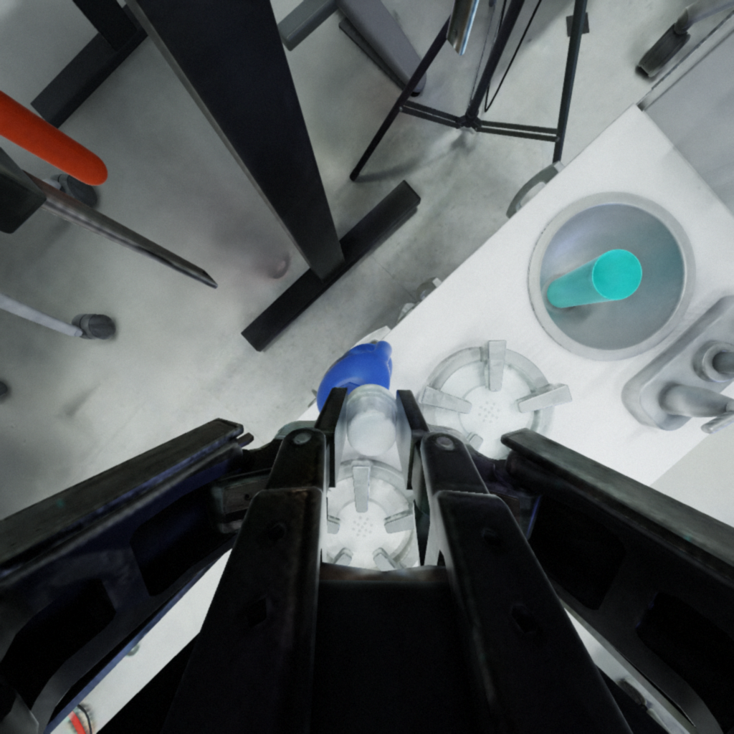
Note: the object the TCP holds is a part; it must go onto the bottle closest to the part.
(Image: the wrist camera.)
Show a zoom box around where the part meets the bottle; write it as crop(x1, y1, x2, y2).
crop(310, 340, 420, 450)
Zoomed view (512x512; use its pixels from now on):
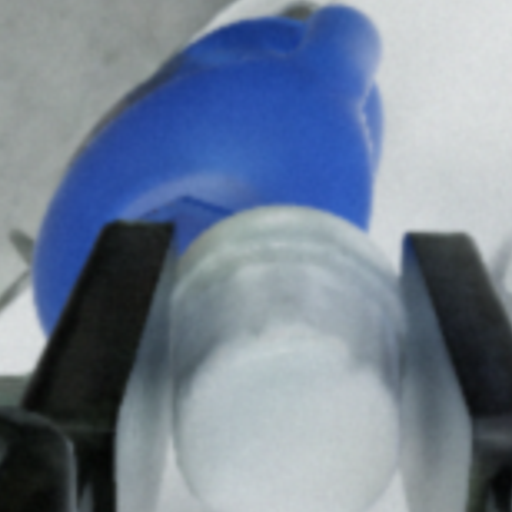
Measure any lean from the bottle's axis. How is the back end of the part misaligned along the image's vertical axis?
Tilted down
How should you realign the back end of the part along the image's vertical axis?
Tilt it up
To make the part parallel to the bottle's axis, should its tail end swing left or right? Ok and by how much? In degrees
0 degrees
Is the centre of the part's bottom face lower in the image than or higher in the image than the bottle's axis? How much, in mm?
higher, 0.7 mm
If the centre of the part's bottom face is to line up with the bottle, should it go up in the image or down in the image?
down
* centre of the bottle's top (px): (186, 281)
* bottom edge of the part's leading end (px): (283, 423)
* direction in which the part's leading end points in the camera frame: [0.00, -0.29, 0.96]
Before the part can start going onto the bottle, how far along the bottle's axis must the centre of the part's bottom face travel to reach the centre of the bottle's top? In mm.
Hard to tell from nearly end-on: about 12 to 27 mm. A side view would help.
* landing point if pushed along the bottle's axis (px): (281, 276)
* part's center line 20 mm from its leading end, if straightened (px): (286, 367)
